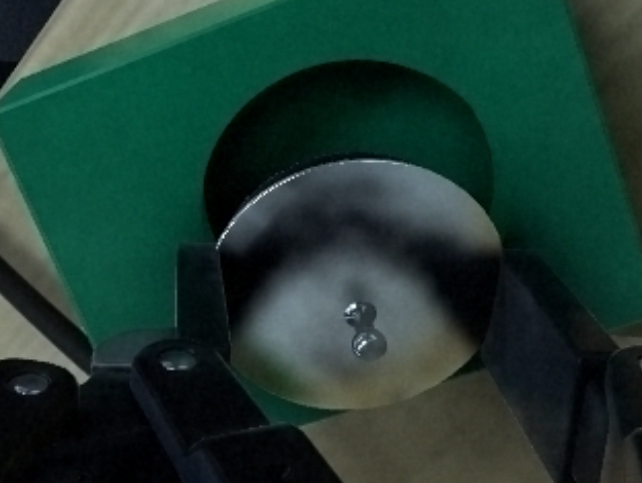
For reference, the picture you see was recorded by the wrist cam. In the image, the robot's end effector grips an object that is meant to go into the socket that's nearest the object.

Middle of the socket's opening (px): x=352, y=209
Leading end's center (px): x=347, y=267
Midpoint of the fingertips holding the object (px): x=347, y=289
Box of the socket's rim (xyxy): [201, 60, 509, 346]
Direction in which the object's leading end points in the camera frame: [0.01, -0.44, 0.90]
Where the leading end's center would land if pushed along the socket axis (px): x=344, y=256

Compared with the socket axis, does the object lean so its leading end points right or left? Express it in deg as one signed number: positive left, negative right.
1.2

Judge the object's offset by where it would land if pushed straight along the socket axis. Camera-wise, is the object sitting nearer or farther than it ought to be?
farther

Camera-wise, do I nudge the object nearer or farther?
nearer

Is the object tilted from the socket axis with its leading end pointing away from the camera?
No

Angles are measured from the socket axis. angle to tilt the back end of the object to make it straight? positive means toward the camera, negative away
+10.9°
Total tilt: 11.0°
